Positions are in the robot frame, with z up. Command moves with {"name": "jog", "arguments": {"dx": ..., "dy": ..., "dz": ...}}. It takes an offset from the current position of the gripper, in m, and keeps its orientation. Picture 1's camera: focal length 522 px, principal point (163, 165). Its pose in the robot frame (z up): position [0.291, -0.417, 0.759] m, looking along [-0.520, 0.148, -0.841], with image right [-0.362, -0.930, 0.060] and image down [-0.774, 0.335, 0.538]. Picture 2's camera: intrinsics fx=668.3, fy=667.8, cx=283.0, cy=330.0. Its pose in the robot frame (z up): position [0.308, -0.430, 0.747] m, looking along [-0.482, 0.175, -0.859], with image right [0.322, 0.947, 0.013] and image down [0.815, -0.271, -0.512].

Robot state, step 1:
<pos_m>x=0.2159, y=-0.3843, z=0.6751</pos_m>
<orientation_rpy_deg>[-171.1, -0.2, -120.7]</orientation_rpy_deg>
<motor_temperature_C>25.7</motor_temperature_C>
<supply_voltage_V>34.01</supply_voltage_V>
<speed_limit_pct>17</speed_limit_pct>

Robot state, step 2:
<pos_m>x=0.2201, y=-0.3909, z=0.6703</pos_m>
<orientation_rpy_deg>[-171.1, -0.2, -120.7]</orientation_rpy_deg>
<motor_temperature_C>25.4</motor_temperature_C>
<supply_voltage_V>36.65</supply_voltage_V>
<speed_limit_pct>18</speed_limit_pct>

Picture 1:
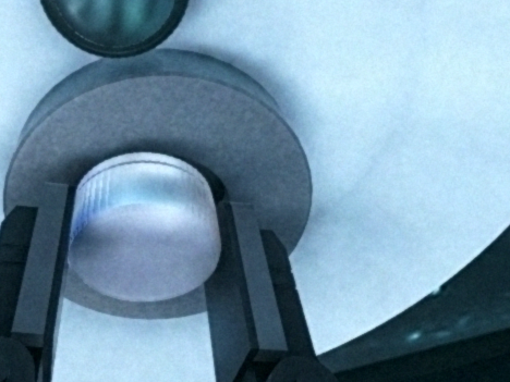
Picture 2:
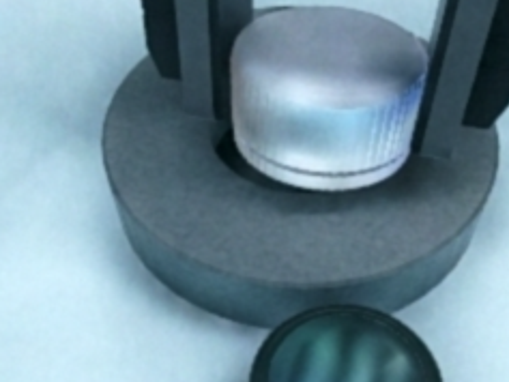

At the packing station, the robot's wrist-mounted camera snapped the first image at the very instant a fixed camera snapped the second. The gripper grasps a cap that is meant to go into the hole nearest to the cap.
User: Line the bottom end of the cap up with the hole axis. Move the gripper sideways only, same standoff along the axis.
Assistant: {"name": "jog", "arguments": {"dx": -0.0075, "dy": -0.0014, "dz": 0.0000}}
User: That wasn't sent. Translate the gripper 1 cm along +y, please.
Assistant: {"name": "jog", "arguments": {"dx": 0.0000, "dy": 0.0100, "dz": 0.0000}}
